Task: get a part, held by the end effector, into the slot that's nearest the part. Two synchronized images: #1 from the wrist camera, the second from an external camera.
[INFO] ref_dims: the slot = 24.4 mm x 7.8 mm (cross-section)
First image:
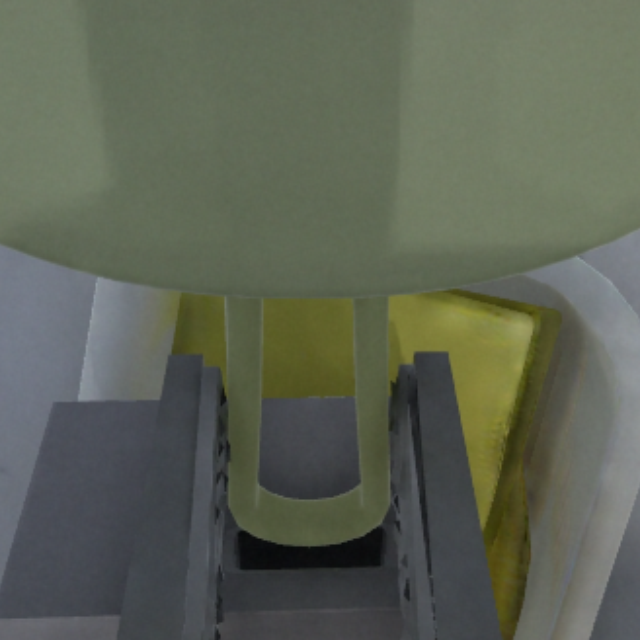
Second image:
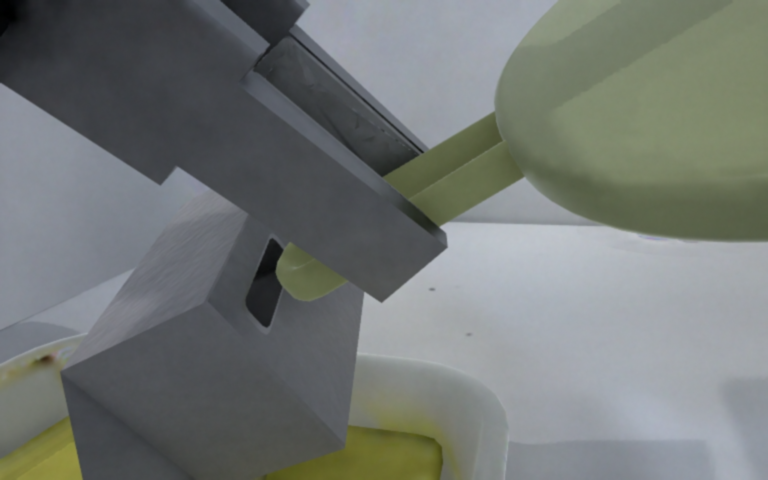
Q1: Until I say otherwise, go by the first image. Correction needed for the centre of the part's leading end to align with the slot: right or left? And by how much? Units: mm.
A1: right, 0.1 mm
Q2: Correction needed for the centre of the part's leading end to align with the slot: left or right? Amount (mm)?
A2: right, 0.1 mm
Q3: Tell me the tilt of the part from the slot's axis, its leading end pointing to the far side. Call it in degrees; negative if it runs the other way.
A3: +5
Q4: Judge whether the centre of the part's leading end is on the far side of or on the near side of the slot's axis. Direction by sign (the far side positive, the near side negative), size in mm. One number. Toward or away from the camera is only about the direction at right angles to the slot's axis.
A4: +0.2
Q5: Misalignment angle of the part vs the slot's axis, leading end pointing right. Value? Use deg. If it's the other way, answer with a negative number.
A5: +1
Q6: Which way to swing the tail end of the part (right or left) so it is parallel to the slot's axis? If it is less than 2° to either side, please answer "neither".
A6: neither
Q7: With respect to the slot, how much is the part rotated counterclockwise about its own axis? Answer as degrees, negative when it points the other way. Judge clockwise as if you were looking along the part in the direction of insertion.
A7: -1
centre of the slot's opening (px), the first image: [311, 547]
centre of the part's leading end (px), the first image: [310, 530]
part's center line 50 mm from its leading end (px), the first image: [306, 294]
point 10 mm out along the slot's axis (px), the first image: [311, 506]
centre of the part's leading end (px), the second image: [285, 273]
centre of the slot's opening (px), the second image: [269, 279]
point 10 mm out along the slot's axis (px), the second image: [308, 261]
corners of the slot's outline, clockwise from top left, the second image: [271, 235], [291, 259], [267, 331], [243, 304]
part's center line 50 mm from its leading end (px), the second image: [495, 149]
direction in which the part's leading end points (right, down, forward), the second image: [-0.82, 0.47, 0.34]
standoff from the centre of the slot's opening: 3.9 mm
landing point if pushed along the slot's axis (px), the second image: [270, 280]
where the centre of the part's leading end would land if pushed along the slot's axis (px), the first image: [310, 546]
